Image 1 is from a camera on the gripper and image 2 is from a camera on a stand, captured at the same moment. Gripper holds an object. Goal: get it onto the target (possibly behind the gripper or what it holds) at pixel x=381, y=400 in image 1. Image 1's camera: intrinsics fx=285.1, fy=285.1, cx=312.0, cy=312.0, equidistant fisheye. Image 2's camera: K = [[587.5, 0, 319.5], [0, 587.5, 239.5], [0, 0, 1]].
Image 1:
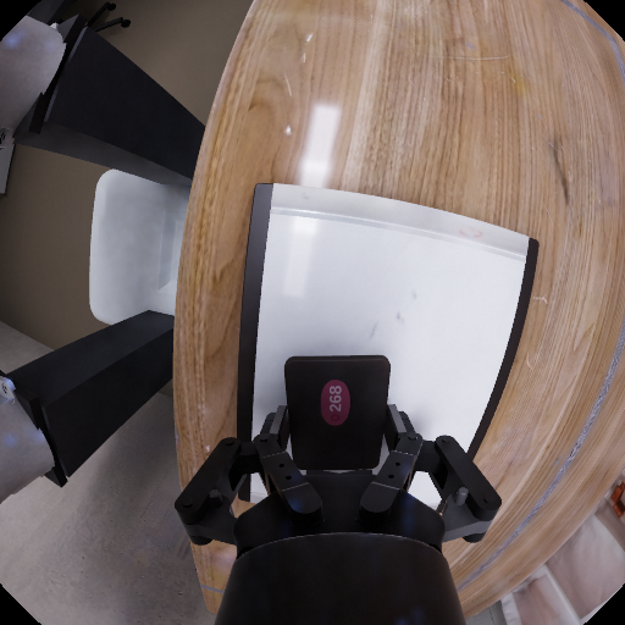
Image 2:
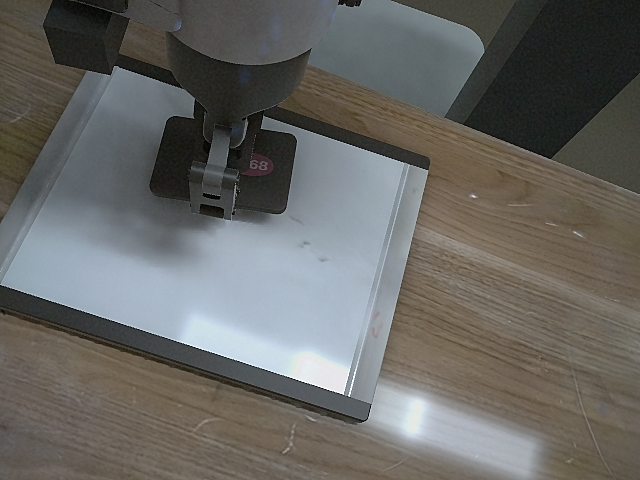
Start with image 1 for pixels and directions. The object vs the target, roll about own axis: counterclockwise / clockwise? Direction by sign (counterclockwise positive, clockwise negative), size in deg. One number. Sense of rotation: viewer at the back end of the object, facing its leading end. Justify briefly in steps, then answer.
Across its leading end, its midline runs from (289, 417) to (383, 416)
Matched to the target, that would run from (289, 411) to (382, 422)
So it's rolled about 9° counterclockwise
=> +9
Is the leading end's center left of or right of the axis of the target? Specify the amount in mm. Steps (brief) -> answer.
Leading end at (336, 417), target at (381, 400)
Gap along the axis ≈ 16.1 mm
Pushed straight on, it lands at (336, 405)
Its miss has a component of 46.0 px left
Scale that way ≈ 1.35 px/mm
Offset = 46.0 / 1.35 = 34.1 mm
=> left, 34.1 mm
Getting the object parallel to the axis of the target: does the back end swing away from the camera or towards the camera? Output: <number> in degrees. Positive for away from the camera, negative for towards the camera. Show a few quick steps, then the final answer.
If it were straight, the object would be seen about 34° from end-on
It's seen about 38° from end-on
Its back end leans 38 - 34 = 4° away from the camera, so its leading end points towards the camera
=> -4
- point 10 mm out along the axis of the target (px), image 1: (384, 407)
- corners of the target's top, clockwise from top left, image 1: (254, 181), (540, 240), (443, 513), (237, 500)
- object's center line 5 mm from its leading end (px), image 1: (337, 422)
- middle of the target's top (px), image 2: (222, 218)
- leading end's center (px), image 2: (225, 166)
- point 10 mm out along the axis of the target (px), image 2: (222, 212)
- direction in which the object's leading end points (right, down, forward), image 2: [-0.09, 0.39, 0.92]
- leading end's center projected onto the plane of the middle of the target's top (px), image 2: (225, 176)
